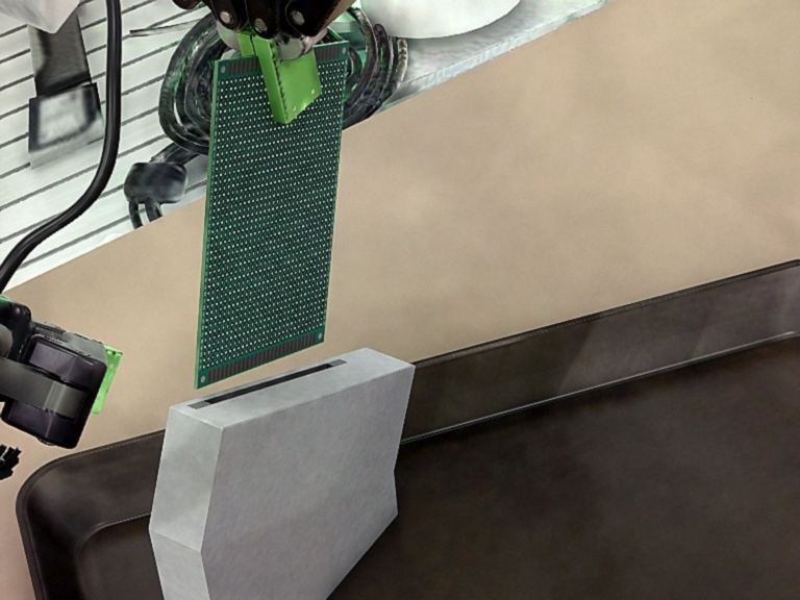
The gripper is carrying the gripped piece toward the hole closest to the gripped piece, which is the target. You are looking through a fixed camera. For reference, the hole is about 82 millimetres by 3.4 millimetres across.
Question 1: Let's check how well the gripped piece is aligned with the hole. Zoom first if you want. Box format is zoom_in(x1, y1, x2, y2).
zoom_in(20, 30, 480, 490)
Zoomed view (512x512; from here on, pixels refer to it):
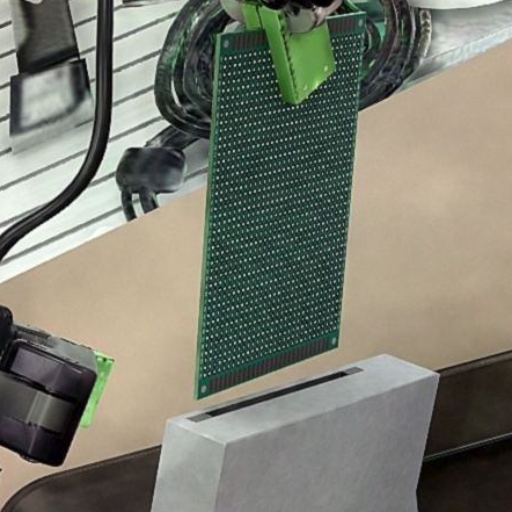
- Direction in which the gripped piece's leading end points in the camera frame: [-0.09, 0.95, 0.29]
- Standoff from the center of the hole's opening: 5.0 mm
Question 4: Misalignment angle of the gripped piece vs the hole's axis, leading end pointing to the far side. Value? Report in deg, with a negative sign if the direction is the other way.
1.2
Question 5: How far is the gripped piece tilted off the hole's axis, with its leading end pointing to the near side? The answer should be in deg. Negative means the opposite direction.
-1.2
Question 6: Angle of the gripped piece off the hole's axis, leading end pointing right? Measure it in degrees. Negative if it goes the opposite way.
5.8
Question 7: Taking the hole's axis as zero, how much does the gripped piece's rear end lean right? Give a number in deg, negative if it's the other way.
-5.8
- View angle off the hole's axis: 71.4°
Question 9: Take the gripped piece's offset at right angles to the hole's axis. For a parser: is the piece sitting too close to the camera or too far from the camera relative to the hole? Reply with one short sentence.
It is too far from the camera.
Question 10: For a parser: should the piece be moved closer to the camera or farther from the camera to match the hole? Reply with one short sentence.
It should be moved closer to the camera.
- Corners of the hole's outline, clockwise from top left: [205, 413], [341, 371], [349, 374], [213, 416]
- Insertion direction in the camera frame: [-0.19, 0.94, 0.27]
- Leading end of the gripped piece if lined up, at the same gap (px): [283, 379]
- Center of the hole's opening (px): [280, 392]
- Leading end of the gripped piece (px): [268, 372]
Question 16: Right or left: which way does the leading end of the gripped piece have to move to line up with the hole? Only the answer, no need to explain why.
Right
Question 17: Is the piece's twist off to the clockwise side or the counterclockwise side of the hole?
clockwise
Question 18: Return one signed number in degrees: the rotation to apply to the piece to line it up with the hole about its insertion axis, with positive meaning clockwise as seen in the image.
-1.6
